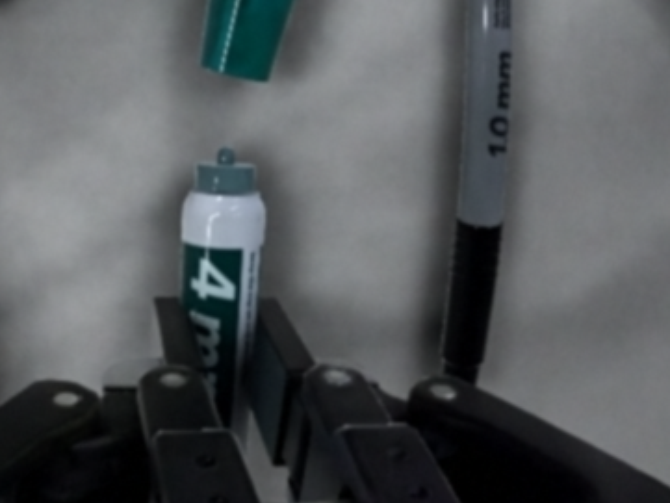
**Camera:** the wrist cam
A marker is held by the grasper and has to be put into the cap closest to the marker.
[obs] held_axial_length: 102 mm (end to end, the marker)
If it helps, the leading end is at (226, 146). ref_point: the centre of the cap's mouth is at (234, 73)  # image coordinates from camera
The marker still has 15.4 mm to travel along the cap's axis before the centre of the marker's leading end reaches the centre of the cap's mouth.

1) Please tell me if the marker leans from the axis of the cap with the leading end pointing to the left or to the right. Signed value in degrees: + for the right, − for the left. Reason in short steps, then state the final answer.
Leading end at (226, 146)
50 mm back along its center line: (215, 372)
If it were straight, that would be at (173, 355)
The difference has a component of 43.9 px to the right
At about 4.39 px/mm, that's 43.9 / 4.39 = 10.0 mm
Its tail end leans asin(10.0 / 50) = 12° that way, so its leading end points to the left
Answer: -12
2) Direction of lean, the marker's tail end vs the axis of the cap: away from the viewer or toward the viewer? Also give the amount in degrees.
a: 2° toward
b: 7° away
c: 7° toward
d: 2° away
c
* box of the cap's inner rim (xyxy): [202, 65, 265, 81]
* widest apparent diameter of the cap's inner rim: 65 px
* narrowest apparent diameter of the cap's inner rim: 6 px
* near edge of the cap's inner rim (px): (233, 76)
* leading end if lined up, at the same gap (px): (217, 144)
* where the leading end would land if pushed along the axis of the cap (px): (243, 75)
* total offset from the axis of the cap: 2.0 mm
